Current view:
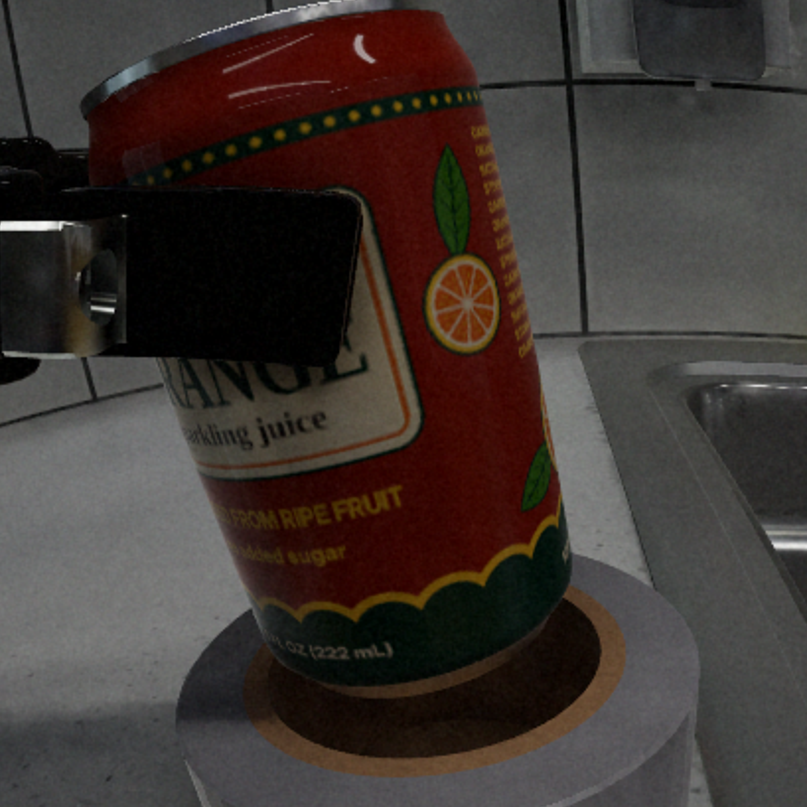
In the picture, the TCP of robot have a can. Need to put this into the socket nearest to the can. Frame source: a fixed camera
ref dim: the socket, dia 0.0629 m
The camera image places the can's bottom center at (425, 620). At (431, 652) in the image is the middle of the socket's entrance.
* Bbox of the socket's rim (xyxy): [266, 575, 600, 758]
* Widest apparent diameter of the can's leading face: 262 px
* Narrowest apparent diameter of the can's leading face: 132 px
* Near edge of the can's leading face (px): (436, 695)
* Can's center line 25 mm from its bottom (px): (390, 501)
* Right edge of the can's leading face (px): (553, 590)
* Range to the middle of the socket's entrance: 16.5 cm
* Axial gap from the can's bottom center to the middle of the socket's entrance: 5.4 mm
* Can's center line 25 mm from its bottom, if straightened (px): (407, 497)
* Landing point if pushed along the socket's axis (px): (428, 644)
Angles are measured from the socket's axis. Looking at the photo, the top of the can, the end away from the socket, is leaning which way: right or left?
left
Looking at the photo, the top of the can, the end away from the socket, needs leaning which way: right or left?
right
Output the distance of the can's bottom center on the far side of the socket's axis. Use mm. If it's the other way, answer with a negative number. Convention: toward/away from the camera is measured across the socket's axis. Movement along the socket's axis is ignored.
2.9
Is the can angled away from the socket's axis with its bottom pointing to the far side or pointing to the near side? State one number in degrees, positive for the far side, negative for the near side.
1
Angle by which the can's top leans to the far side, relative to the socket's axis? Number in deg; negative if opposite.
-1
